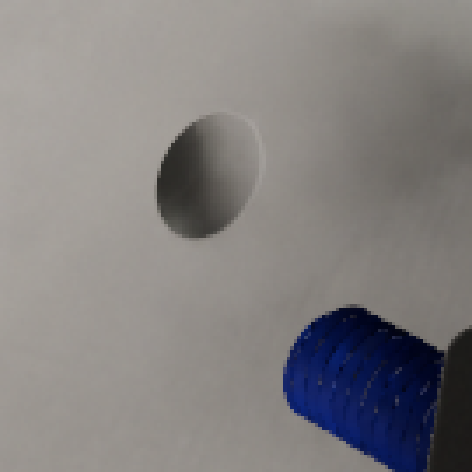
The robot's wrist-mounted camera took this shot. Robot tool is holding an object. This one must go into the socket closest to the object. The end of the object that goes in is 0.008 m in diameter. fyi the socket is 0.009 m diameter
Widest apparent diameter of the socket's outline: 130 px
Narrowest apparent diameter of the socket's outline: 93 px
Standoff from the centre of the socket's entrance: 17.5 mm
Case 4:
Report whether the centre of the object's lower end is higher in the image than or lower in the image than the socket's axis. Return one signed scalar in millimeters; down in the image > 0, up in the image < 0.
7.1
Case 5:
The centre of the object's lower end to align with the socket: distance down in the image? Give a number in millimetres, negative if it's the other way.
-7.1
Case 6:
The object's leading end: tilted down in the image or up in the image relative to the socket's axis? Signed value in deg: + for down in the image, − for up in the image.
0
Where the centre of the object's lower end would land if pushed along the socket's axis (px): (162,265)
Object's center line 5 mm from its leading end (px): (381,389)
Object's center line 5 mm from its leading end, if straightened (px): (381,389)
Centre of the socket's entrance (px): (211,176)
